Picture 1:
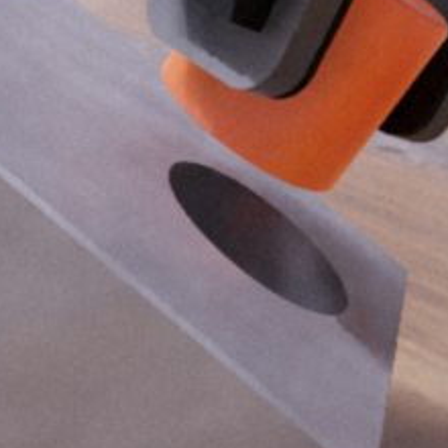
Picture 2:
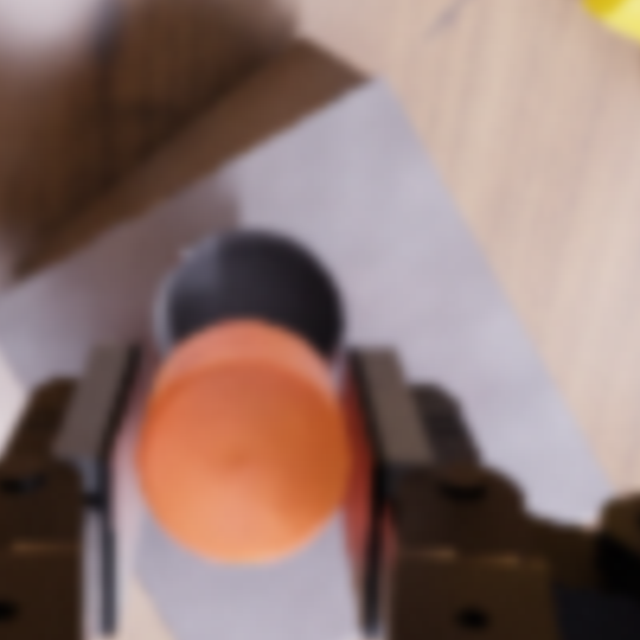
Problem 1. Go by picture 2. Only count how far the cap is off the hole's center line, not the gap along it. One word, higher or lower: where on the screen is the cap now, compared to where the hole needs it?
lower

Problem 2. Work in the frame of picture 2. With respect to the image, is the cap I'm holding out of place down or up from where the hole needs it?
down

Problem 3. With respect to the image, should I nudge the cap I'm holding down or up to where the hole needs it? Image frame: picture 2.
up

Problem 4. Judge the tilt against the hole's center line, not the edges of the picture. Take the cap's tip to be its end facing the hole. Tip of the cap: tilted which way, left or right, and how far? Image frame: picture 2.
3° to the left

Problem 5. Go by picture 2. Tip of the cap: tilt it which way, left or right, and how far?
3° to the right

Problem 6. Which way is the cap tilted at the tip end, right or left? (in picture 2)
Left
